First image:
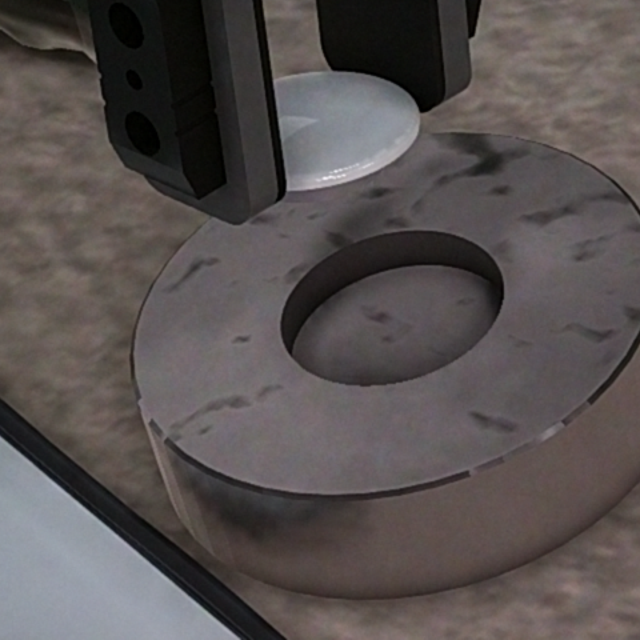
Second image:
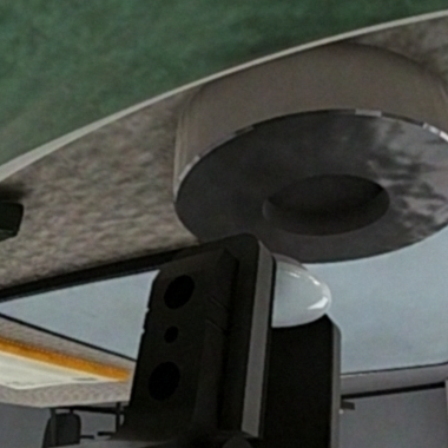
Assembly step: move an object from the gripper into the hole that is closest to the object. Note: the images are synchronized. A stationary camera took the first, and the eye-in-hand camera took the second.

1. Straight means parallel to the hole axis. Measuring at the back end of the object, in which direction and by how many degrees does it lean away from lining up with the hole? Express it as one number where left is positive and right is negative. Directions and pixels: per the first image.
-7°

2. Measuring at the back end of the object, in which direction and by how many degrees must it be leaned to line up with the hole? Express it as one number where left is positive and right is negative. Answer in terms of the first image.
+7°

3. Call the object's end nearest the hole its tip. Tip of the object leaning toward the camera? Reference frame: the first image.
Yes

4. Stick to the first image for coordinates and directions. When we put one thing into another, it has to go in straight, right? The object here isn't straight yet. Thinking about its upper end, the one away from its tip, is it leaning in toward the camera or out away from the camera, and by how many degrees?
Out away from the camera, 10 degrees.

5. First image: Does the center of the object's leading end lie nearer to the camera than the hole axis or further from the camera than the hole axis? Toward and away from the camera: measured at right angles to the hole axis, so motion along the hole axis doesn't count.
Further

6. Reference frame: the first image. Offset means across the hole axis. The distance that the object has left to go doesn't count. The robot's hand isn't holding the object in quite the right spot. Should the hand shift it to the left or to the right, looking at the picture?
It should shift it to the right.

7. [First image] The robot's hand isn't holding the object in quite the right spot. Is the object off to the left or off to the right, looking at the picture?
It's off to the left.
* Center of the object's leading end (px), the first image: (314, 166)
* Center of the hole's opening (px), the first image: (392, 306)
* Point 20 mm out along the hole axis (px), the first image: (359, 194)
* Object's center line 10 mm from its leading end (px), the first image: (304, 100)
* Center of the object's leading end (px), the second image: (267, 274)
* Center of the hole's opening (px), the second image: (326, 208)
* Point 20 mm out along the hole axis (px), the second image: (334, 287)
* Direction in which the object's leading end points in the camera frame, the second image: [0.12, -0.91, 0.39]
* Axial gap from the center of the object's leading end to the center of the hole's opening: 15.3 mm
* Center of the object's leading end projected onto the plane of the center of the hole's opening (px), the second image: (265, 215)
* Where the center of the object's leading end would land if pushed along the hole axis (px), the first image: (339, 251)
